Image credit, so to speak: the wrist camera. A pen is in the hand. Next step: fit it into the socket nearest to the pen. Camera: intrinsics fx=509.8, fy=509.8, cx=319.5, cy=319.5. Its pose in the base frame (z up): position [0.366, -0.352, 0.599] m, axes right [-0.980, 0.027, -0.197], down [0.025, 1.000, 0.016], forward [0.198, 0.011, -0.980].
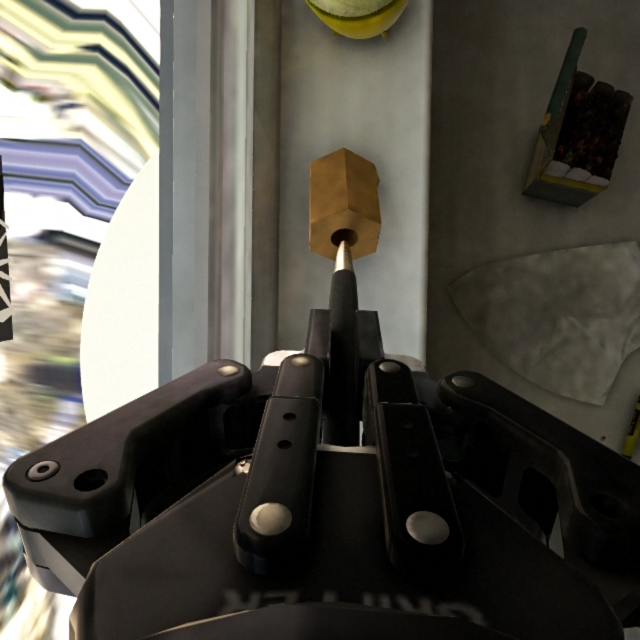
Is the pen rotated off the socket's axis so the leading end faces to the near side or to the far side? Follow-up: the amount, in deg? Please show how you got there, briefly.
If it were straight, the pen would be seen about 47° from end-on
It's seen about 37° from end-on
Its tail end leans 47 - 37 = 10° to the near side, so its leading end points to the far side
=> 10° to the far side
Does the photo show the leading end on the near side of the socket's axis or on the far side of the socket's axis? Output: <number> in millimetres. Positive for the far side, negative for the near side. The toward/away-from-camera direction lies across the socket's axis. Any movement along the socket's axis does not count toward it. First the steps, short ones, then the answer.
Leading end at x=344, y=243, socket at x=344, y=238
Gap along the axis ≈ 4.7 mm
Pushed straight in, it lands at x=343, y=235
Its miss has a component of 2.8 px to the near side
Scale that way ≈ 1.58 px/mm
Offset = 2.8 / 1.58 = 1.8 mm
=> -1.8
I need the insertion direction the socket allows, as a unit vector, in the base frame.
[0.11, -0.82, -0.57]
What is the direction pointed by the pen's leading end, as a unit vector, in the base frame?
[0.08, -0.70, -0.71]
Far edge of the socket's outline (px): x=345, y=247
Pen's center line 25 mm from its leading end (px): x=343, y=281
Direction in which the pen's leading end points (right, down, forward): [0.04, -0.71, 0.70]
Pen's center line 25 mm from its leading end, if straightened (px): x=346, y=288
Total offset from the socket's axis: 1.8 mm
